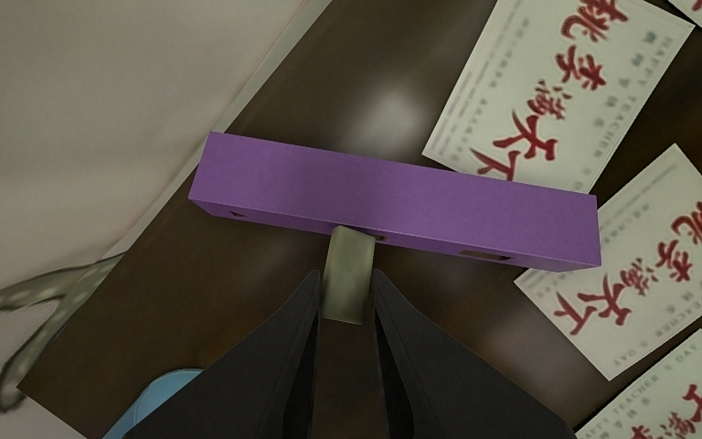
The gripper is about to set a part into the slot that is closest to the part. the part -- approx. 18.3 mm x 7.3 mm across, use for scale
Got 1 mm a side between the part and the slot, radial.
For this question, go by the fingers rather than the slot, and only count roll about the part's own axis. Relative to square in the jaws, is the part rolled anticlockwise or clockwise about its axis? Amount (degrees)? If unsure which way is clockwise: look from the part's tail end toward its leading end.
27 degrees clockwise

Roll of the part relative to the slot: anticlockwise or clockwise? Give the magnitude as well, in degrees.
24 degrees clockwise

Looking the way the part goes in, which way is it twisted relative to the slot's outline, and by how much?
Clockwise, 24°

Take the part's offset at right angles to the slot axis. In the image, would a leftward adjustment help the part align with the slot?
No

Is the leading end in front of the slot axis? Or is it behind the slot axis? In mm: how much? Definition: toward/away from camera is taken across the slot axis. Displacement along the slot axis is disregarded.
9 mm in front

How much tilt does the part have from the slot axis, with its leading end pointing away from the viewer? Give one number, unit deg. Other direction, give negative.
6

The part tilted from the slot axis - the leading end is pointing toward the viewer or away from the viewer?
away

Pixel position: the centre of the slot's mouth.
(361, 235)

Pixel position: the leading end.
(354, 232)

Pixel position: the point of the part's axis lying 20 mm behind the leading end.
(346, 278)

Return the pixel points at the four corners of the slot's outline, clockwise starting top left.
(339, 229), (385, 236), (382, 240), (339, 233)

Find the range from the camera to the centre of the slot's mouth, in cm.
13.5 cm

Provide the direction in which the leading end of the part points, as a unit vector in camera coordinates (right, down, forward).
[0.16, -0.91, 0.37]

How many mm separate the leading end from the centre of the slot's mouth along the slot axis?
1 mm

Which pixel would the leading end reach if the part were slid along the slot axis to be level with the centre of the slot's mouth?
(355, 229)

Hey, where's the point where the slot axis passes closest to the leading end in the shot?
(361, 238)
